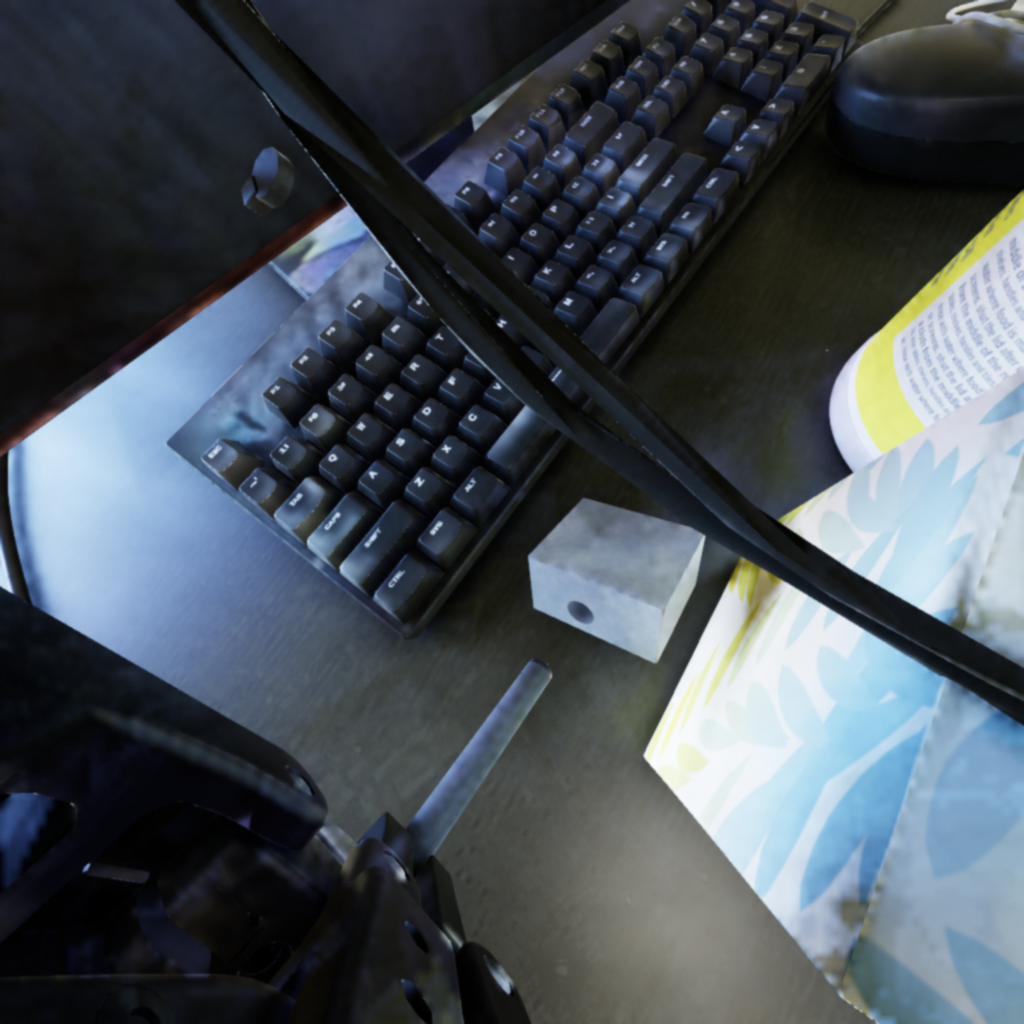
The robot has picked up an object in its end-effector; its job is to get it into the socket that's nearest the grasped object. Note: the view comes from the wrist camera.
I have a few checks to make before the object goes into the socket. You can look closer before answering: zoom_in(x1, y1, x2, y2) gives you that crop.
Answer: zoom_in(480, 580, 640, 740)
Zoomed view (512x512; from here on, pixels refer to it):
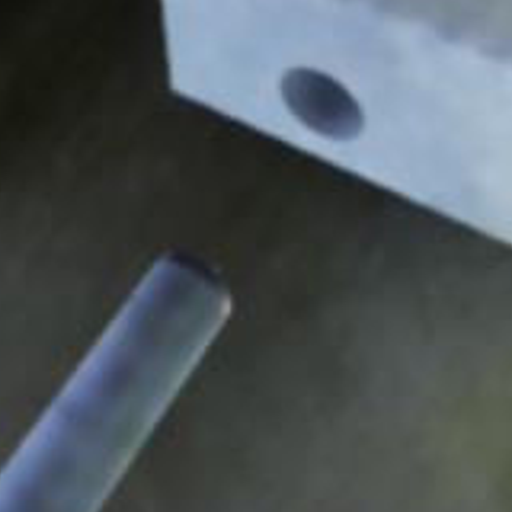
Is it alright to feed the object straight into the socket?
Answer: Not yet. Tilt the object's tail end 4 degrees farther from the camera, pivoting on its leading end. Shift the object 5 mm closer to the camera. Then slide it straight in.
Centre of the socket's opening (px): [321, 104]
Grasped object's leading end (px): [206, 267]
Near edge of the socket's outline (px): [337, 81]
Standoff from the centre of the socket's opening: 21 mm
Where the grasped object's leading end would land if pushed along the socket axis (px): [306, 127]
